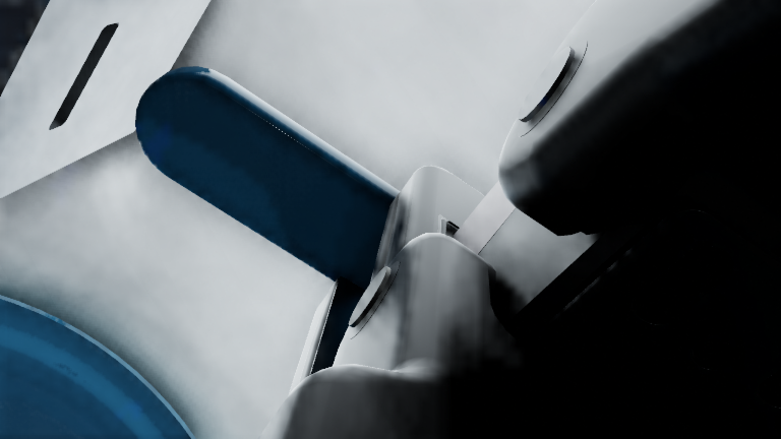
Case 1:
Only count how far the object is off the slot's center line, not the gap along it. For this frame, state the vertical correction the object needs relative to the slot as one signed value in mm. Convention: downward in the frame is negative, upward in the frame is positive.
-2.2 mm
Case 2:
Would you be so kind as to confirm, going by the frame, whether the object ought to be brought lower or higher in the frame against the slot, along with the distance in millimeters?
Lower, 2.2 mm
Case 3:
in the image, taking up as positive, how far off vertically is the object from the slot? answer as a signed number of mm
+2.2 mm
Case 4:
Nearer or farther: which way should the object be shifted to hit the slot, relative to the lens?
Farther
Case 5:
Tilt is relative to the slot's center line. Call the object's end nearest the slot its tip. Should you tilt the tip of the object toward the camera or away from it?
away
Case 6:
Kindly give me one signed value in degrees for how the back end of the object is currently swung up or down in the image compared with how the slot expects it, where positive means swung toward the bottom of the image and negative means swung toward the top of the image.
-2°
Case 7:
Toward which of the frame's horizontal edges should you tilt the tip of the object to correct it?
Toward the top edge
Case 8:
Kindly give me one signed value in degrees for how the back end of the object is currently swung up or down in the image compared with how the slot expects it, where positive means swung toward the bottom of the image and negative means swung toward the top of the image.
-2°
